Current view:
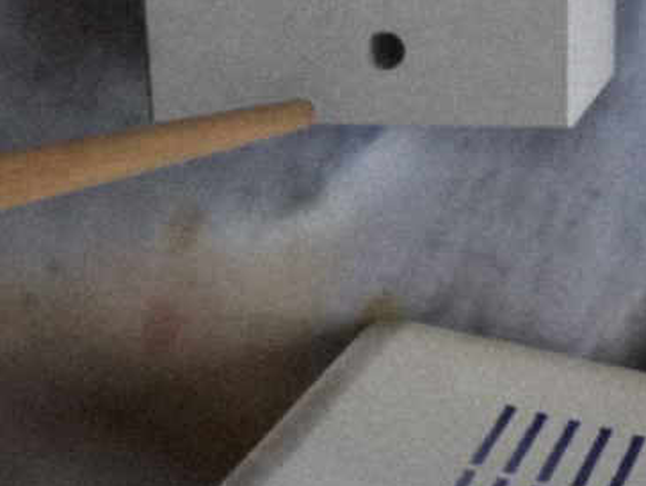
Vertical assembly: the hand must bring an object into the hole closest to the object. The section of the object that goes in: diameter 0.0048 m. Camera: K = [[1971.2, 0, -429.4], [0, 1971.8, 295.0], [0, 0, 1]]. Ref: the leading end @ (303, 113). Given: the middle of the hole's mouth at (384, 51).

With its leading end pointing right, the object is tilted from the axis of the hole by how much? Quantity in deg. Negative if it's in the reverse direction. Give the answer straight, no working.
+3
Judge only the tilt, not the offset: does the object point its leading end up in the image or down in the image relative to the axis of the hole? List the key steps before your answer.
Leading end at (303, 113)
50 mm back along its center line: (168, 142)
If it were straight, that would be at (180, 217)
The difference has a component of 68.4 px up in the image
At about 7.56 px/mm, that's 68.4 / 7.56 = 9.0 mm
Its back end leans asin(9.0 / 50) = 10° that way, so its leading end points down in the image
=> Down
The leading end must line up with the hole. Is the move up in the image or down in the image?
Up
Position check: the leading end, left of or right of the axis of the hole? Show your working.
Leading end at (303, 113), hole at (384, 51)
Gap along the axis ≈ 32.8 mm
Pushed straight in, it lands at (367, 58)
Its miss has a component of 15.7 px left
Scale that way ≈ 6.69 px/mm
Offset = 15.7 / 6.69 = 2.3 mm
=> Left
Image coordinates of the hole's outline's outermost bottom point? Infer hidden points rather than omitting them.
(381, 69)
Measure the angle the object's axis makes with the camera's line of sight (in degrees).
19
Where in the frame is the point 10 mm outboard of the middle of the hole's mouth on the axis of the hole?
(366, 66)
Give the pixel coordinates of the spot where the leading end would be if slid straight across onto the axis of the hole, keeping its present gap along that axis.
(321, 105)
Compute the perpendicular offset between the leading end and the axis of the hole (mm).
2.8
